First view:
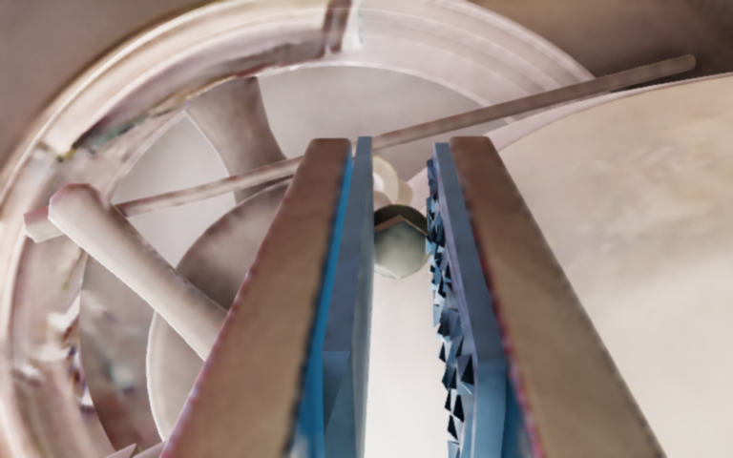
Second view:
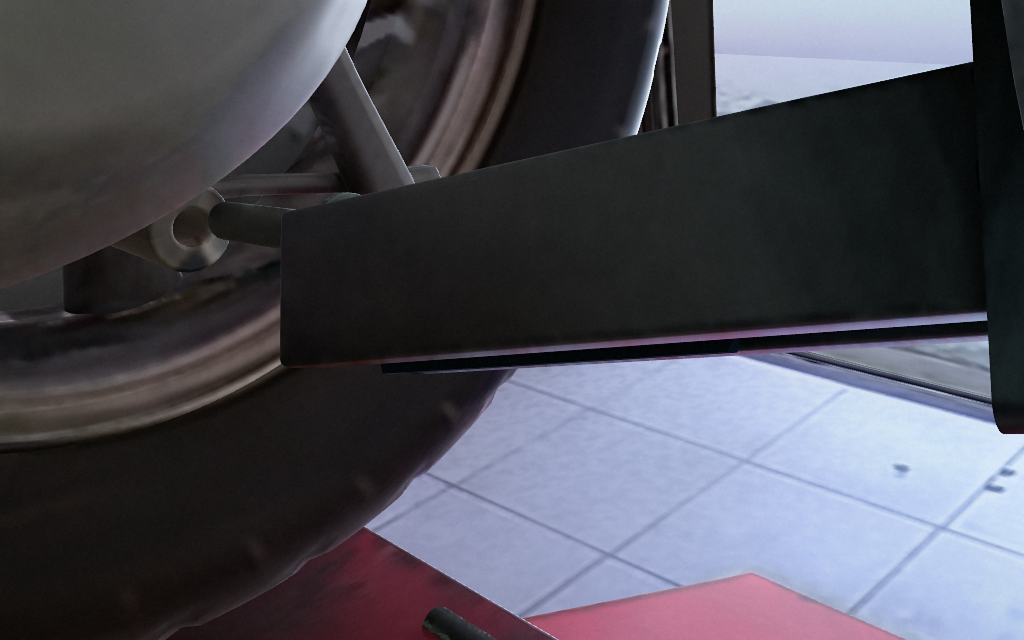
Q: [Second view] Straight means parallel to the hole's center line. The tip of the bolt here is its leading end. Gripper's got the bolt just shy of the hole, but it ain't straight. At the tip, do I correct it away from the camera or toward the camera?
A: Toward
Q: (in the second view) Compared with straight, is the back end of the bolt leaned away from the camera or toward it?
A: Toward the camera
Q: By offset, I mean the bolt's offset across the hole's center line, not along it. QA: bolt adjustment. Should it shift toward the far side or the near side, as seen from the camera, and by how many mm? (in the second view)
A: Far side, 1.4 mm
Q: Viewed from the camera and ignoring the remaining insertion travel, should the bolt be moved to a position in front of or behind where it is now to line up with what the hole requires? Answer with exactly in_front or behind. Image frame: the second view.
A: behind
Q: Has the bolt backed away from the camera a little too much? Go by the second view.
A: No
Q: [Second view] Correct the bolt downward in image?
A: Yes
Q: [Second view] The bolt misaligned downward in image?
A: No
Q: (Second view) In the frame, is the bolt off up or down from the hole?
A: up
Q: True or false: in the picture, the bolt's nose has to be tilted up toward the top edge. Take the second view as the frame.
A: True
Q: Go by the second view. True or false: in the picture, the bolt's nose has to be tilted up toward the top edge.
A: True
